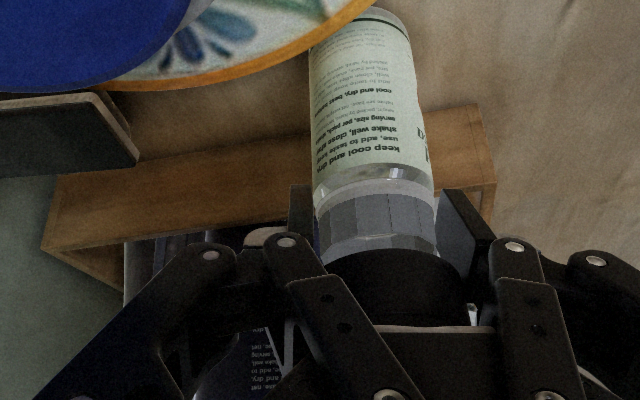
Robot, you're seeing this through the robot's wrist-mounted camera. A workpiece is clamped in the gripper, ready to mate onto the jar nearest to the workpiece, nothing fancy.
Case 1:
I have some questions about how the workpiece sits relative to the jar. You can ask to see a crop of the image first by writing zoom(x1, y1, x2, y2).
zoom(240, 130, 510, 400)
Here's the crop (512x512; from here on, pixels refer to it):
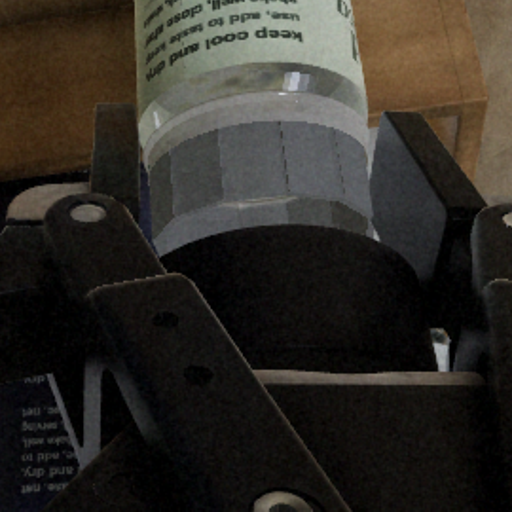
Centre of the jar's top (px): (265, 239)
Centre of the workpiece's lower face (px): (268, 309)
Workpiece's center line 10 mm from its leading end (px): (274, 365)
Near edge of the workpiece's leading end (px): (258, 224)
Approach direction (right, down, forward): [-0.05, -0.88, 0.48]
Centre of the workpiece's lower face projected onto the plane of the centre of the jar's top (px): (255, 196)

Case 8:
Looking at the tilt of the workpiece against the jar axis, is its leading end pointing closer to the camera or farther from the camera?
Farther

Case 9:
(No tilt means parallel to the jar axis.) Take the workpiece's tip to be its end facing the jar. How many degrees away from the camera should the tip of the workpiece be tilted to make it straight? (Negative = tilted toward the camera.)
-12°

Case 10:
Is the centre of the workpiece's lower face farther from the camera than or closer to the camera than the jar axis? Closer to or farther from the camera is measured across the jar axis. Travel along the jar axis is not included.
Closer

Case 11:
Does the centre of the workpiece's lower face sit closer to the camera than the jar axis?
Yes
